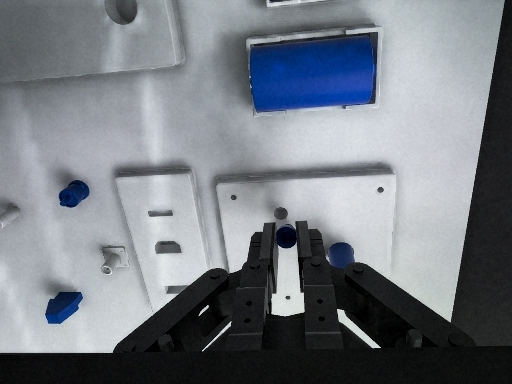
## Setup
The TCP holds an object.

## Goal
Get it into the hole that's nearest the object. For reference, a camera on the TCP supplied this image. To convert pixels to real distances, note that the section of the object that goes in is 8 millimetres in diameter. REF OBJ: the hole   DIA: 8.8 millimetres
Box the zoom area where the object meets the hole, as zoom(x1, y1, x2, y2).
zoom(240, 180, 340, 280)
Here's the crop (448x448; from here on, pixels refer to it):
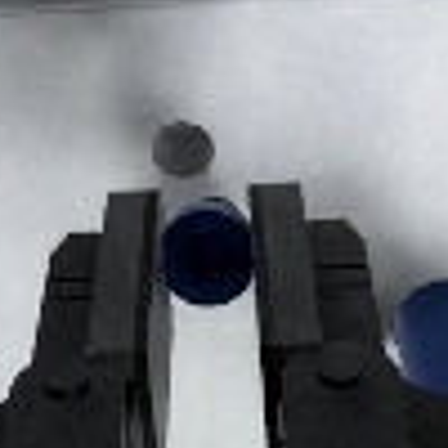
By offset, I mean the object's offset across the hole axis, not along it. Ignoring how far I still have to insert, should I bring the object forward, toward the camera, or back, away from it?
I should bring it forward.
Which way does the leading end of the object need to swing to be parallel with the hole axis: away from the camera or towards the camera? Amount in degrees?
23° towards
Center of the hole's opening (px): (182, 150)
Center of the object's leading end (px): (214, 224)
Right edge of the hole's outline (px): (213, 152)
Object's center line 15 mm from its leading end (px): (211, 241)
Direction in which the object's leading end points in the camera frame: [0.12, -0.05, 0.99]
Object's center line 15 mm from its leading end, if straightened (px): (213, 284)
